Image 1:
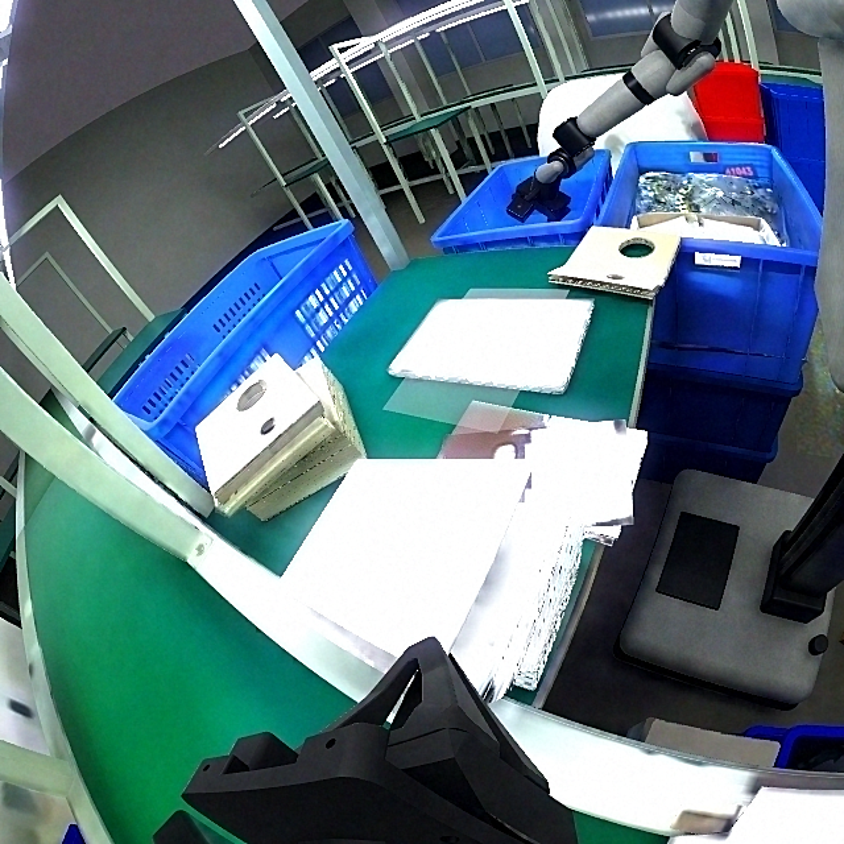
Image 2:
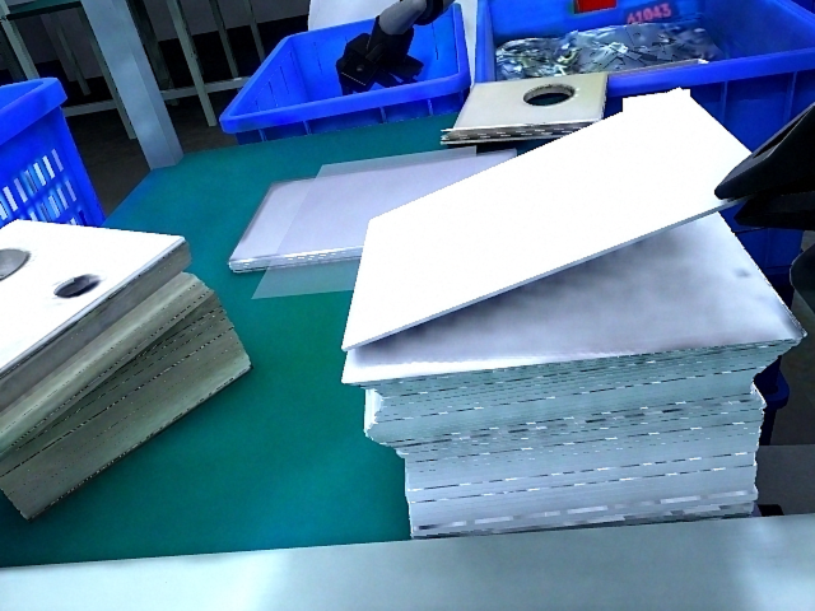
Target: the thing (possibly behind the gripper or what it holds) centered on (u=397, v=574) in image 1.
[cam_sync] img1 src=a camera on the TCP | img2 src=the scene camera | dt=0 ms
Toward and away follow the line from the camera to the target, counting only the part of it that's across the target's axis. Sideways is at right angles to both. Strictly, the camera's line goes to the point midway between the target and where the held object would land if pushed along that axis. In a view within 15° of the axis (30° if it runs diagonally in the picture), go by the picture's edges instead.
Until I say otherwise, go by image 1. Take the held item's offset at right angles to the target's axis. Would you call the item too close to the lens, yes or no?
No
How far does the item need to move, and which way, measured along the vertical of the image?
11.2 mm toward the bottom
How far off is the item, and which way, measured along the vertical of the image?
11.2 mm toward the top
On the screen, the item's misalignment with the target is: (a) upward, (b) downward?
(a) upward
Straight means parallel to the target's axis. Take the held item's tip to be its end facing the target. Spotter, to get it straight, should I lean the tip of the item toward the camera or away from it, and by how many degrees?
Away from the camera, 16°
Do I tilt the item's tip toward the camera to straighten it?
No.
